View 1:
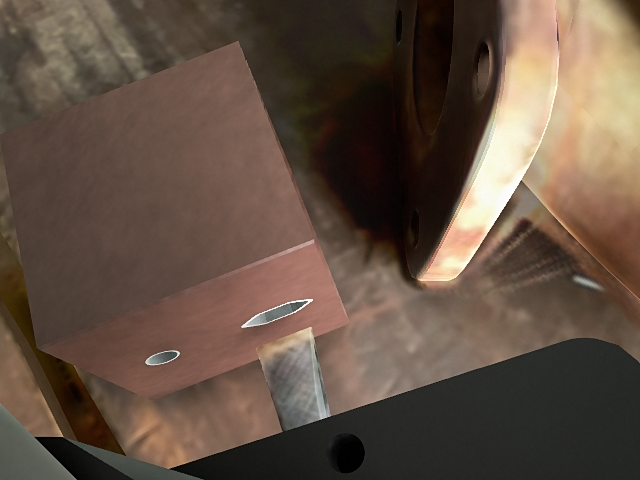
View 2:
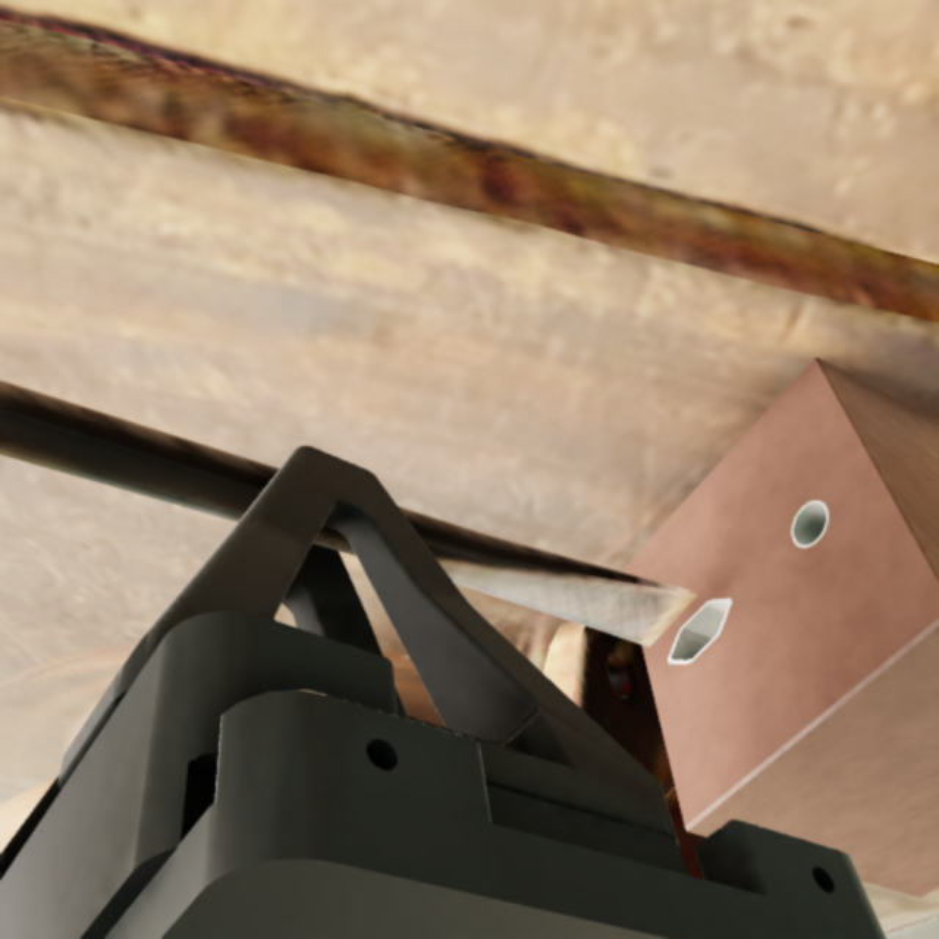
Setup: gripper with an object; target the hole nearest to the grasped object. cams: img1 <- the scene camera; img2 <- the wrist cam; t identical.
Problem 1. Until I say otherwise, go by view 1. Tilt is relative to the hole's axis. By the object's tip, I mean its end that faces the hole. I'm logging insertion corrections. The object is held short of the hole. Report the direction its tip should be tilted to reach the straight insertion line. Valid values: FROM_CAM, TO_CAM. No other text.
TO_CAM
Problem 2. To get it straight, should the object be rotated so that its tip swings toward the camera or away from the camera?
Toward the camera
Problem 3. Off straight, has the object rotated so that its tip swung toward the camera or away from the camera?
Away from the camera
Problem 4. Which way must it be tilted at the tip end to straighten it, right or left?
left
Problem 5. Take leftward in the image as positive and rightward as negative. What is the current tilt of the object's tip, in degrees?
-3.4°
